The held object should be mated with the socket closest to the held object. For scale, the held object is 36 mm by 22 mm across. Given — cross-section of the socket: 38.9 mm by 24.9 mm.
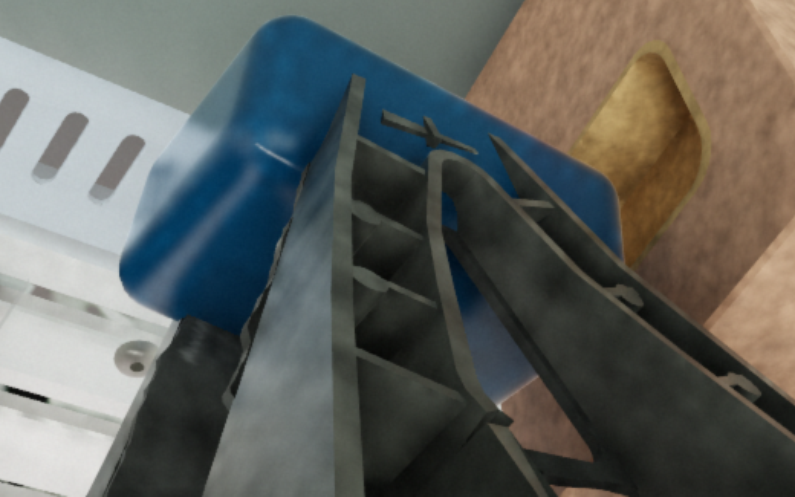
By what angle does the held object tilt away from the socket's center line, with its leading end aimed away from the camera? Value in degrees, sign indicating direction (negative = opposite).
1

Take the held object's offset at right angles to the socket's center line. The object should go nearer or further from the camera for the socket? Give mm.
Further, 3.0 mm.

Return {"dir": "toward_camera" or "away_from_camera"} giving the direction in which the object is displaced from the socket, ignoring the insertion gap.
{"dir": "toward_camera"}

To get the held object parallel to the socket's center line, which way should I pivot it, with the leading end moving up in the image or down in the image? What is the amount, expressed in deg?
up, 9 degrees

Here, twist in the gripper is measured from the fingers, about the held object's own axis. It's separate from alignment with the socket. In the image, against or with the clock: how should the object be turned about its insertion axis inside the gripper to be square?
against the clock

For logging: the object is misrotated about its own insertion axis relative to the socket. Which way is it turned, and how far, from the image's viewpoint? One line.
clockwise 11 degrees

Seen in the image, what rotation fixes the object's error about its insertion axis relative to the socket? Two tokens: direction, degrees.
anticlockwise 11

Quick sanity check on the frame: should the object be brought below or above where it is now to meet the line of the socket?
Above

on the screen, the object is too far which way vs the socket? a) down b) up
a

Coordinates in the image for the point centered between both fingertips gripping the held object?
(327, 185)

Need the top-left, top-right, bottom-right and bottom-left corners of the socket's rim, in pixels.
(652, 36), (713, 159), (547, 374), (513, 237)

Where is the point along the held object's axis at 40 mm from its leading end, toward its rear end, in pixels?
(263, 182)

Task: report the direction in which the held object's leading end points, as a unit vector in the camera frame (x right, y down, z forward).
[0.83, 0.46, 0.32]

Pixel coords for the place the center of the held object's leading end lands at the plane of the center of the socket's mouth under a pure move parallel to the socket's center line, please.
(584, 322)

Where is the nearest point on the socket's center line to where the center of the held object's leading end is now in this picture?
(564, 192)

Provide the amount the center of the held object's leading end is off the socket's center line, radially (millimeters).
15.4 mm
